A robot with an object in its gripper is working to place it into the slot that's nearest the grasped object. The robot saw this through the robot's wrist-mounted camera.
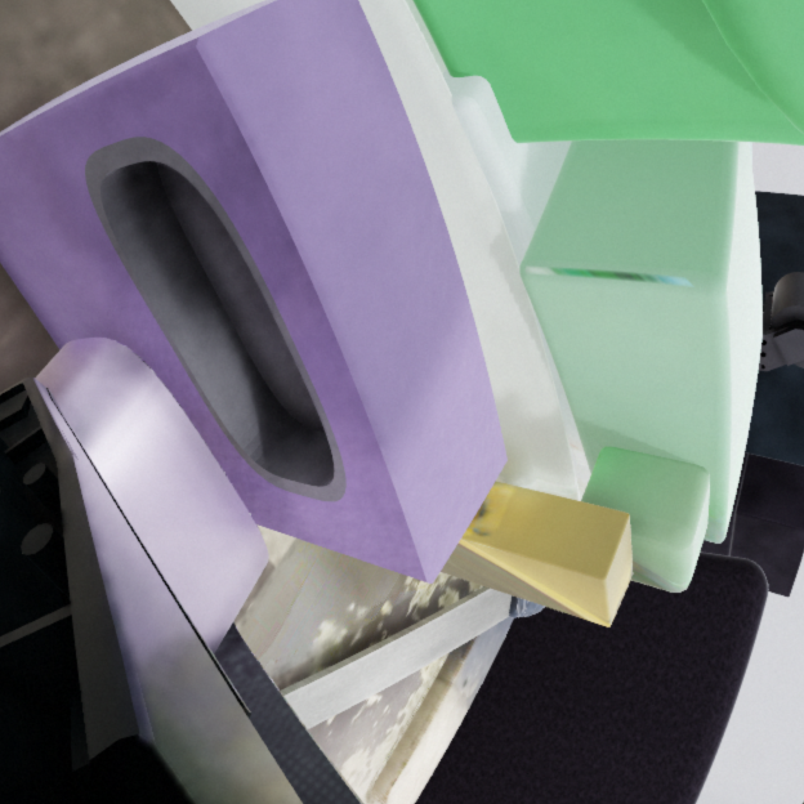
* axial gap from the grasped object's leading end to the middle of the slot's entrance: 8.9 mm
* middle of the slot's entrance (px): (224, 341)

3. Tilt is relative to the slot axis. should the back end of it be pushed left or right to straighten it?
left
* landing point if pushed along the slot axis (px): (211, 422)

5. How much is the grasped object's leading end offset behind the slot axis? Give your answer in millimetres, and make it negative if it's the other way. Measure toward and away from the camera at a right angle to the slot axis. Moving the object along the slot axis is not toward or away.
21.7

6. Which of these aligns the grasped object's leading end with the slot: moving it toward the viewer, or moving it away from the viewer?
toward
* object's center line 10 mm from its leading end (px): (146, 503)

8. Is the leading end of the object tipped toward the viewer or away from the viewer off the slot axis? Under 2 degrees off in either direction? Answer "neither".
away

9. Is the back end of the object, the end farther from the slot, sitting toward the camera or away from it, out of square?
Toward the camera
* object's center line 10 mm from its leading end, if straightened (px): (138, 499)
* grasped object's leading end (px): (178, 457)
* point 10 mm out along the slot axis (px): (179, 385)
